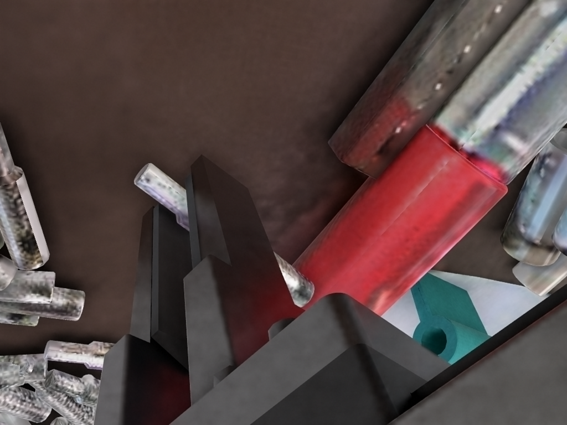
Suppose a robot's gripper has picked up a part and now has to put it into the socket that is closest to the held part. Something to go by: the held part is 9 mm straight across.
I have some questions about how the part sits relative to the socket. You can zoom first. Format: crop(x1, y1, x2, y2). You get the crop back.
crop(210, 175, 460, 425)
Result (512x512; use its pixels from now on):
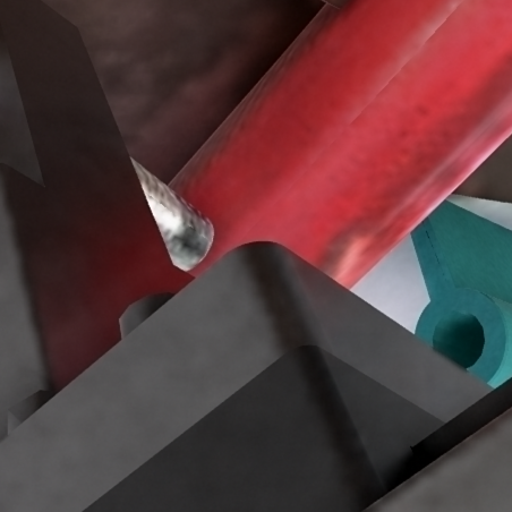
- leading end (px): [191, 246]
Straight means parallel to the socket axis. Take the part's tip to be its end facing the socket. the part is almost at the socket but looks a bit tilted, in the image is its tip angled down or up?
its tip is angled down.
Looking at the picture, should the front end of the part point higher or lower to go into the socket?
higher
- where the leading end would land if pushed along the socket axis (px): [440, 333]
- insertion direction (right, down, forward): [0.75, 0.35, 0.55]
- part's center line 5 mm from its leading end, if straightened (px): [164, 236]
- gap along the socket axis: 58.4 mm
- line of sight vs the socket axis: 35°
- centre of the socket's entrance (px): [458, 340]
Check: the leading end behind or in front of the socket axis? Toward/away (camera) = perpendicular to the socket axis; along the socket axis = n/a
behind
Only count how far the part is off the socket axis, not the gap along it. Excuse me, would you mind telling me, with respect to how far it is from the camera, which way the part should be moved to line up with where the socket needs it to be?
Nearer the camera
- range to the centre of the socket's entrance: 17.4 cm
